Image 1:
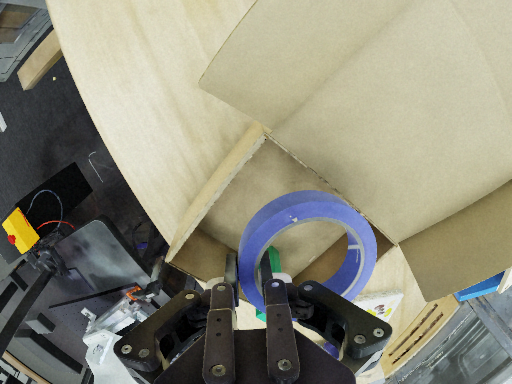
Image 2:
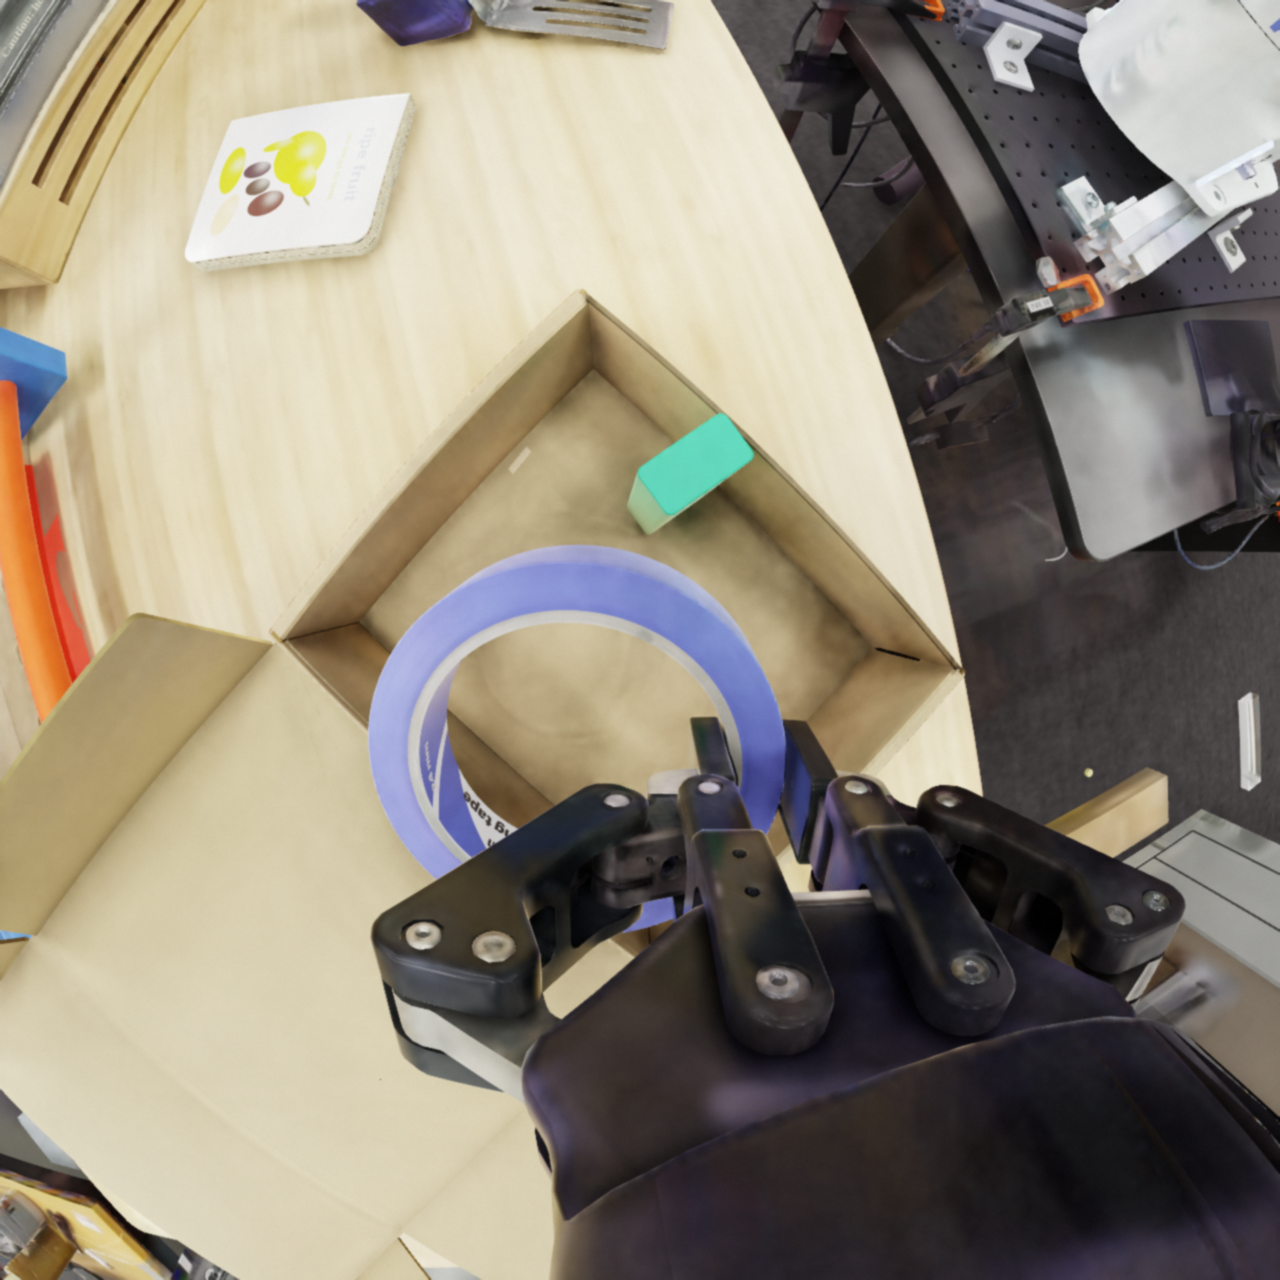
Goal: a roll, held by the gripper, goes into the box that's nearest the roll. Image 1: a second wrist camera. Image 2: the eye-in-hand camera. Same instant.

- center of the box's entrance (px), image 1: (287, 258)
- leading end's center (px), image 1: (303, 252)
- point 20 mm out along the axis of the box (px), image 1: (290, 274)
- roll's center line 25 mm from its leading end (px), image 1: (311, 270)
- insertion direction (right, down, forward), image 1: [-0.02, -0.45, 0.89]
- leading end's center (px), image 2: (581, 732)
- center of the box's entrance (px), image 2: (621, 654)
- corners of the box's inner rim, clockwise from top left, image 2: (590, 298), (955, 665), (652, 970), (278, 641)
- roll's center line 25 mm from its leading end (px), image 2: (572, 776)
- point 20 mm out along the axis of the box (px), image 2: (622, 664)
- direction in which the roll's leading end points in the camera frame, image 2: [0.00, -0.29, 0.96]
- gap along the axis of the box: 0.017 m
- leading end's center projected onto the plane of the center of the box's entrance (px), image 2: (583, 719)
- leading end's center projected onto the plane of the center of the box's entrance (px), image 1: (300, 239)
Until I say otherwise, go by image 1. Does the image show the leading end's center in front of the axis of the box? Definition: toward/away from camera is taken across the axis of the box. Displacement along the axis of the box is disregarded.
yes
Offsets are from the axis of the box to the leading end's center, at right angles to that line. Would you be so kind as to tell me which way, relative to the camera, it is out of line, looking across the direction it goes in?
Toward the camera
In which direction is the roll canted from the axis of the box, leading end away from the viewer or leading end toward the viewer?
away
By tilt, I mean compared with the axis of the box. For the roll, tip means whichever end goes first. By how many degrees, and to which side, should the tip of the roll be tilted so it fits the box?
4° to the right
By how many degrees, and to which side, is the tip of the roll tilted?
4° to the left
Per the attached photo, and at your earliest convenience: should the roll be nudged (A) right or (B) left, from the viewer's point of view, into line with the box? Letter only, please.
B
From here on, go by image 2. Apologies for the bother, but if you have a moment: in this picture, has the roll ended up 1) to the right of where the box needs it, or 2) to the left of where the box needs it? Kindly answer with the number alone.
2
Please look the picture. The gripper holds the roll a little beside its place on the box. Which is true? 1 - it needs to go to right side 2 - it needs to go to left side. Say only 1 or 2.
1
